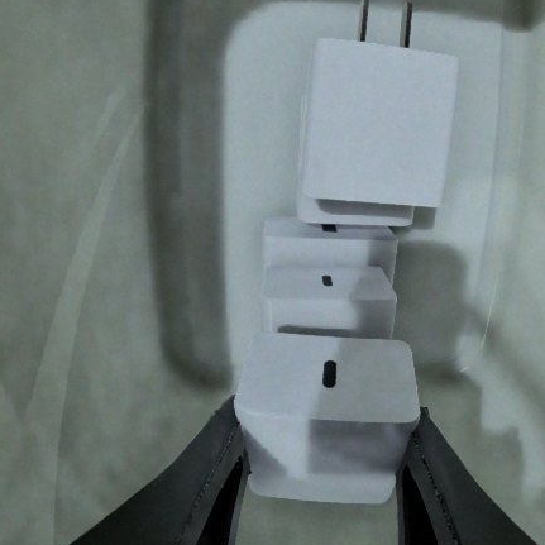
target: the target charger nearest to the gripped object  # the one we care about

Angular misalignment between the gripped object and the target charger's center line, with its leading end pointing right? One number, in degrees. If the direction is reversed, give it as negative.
9
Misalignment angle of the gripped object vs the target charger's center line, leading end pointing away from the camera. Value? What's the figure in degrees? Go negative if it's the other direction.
-10
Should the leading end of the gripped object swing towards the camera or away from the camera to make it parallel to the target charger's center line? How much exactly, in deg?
Away, 10°
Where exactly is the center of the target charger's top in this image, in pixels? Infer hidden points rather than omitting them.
(327, 361)
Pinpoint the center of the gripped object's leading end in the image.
(327, 389)
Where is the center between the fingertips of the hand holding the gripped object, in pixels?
(325, 418)
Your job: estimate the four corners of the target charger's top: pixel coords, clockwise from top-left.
(263, 298), (396, 298), (381, 409), (266, 411)
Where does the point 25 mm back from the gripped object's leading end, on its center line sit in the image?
(322, 465)
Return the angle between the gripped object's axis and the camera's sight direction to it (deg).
50°
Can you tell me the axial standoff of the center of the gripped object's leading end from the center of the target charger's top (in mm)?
13.1 mm
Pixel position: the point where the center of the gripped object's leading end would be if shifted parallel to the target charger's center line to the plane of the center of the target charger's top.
(324, 362)
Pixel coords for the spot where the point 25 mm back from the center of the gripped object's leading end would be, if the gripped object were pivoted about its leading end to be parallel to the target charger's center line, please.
(336, 454)
